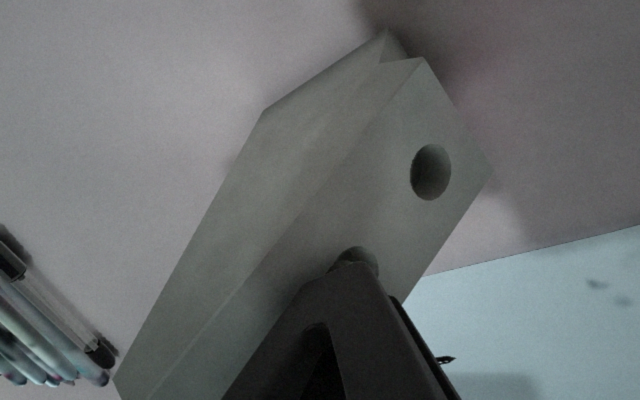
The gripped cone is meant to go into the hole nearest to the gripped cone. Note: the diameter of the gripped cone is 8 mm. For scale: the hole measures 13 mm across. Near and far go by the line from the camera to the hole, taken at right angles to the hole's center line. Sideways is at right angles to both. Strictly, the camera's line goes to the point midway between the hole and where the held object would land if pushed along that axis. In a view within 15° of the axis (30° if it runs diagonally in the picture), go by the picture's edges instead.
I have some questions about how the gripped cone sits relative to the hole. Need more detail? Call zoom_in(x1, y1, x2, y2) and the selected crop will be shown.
zoom_in(220, 190, 400, 370)
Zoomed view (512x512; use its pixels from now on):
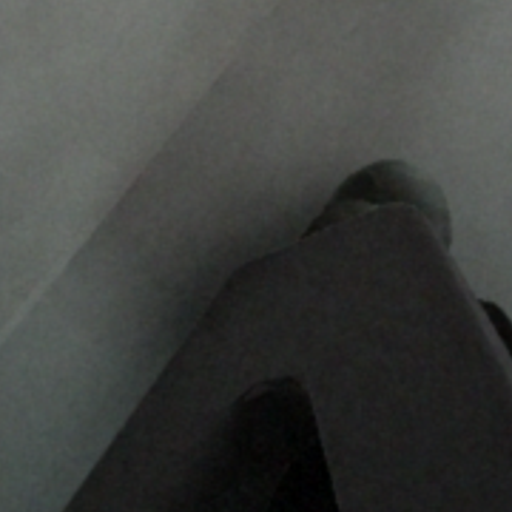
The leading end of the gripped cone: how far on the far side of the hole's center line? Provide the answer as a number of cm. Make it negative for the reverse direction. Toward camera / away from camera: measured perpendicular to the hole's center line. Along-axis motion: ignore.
-0.4
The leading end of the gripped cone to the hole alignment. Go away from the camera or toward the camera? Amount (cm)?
away, 0.4 cm
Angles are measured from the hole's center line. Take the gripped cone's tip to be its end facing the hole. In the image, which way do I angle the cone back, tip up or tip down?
Tip down
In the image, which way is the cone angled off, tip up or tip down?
Tip up
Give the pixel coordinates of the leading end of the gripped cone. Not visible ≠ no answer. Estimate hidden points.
(343, 251)
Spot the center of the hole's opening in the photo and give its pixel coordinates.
(383, 245)
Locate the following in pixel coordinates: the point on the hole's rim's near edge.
(318, 217)
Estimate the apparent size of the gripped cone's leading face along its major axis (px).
111 px
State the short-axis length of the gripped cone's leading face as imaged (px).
90 px
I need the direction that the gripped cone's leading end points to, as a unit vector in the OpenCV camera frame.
[-0.42, -0.26, 0.87]
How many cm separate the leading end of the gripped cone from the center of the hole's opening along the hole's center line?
0.1 cm
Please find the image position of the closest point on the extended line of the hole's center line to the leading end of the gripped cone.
(392, 249)
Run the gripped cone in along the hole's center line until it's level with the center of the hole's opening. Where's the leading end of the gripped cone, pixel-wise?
(334, 247)
